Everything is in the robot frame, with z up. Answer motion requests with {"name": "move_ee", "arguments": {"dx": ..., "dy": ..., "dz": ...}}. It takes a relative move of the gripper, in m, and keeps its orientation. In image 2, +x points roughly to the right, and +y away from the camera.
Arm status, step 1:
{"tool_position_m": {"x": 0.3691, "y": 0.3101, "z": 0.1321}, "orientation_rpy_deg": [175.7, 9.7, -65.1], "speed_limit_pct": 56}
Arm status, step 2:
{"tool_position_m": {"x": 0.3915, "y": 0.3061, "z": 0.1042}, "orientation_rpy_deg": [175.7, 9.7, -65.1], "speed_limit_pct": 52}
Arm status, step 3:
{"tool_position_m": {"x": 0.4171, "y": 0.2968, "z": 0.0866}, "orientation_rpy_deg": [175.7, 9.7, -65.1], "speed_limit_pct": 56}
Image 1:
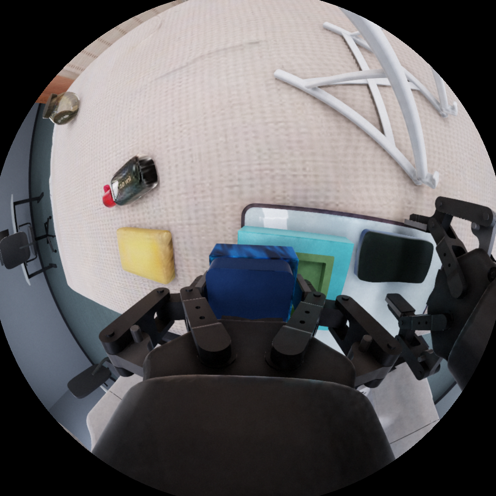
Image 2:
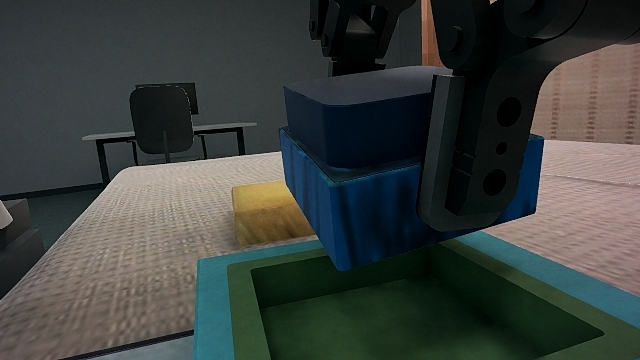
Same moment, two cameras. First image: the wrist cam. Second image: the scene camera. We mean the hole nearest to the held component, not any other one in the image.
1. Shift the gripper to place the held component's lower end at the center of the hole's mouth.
{"name": "move_ee", "arguments": {"dx": -0.0037, "dy": -0.0378, "dz": -0.0177}}
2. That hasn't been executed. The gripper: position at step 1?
{"x": 0.3691, "y": 0.3101, "z": 0.1321}
